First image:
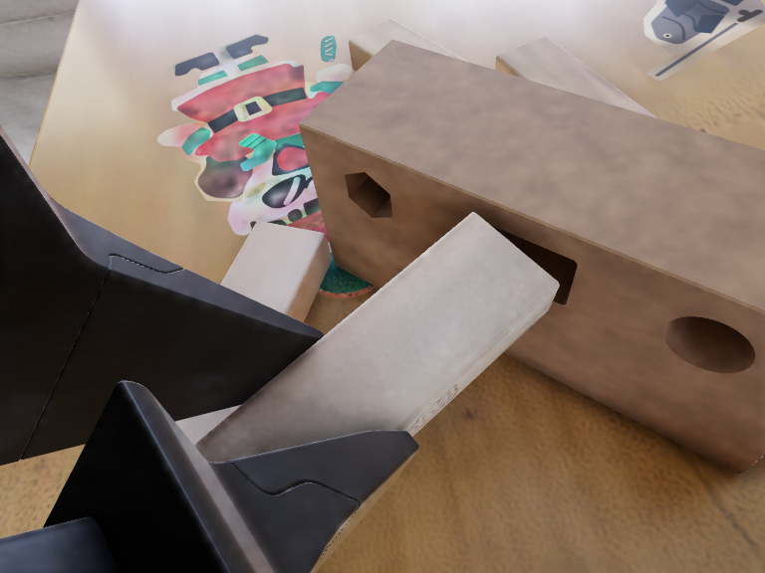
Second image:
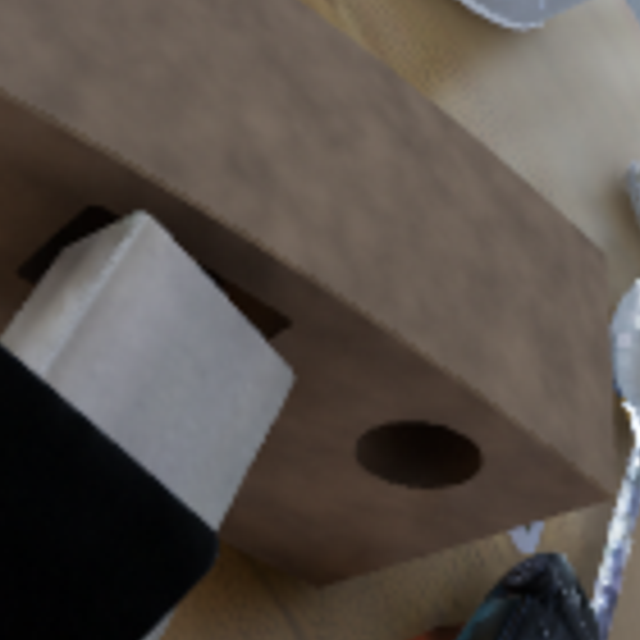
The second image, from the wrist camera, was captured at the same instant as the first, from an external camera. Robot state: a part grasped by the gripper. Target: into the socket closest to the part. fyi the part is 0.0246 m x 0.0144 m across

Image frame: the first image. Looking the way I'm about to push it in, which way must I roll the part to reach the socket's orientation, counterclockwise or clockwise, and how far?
Counterclockwise, 8°.
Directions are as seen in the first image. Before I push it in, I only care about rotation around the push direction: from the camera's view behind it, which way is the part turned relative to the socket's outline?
Clockwise
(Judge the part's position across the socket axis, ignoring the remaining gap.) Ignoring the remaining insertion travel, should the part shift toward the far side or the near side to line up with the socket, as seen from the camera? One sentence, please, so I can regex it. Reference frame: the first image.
It should shift toward the far side.
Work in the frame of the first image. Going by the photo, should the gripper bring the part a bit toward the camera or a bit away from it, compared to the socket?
A bit away from the camera, 5 mm.
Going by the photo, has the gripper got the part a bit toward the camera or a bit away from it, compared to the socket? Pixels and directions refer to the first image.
A bit toward the camera, 5 mm.
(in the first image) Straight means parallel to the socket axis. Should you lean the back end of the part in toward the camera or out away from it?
toward
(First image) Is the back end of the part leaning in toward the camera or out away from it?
away
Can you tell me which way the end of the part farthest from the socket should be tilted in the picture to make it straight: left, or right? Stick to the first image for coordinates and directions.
Right
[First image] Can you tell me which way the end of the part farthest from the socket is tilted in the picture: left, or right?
Left
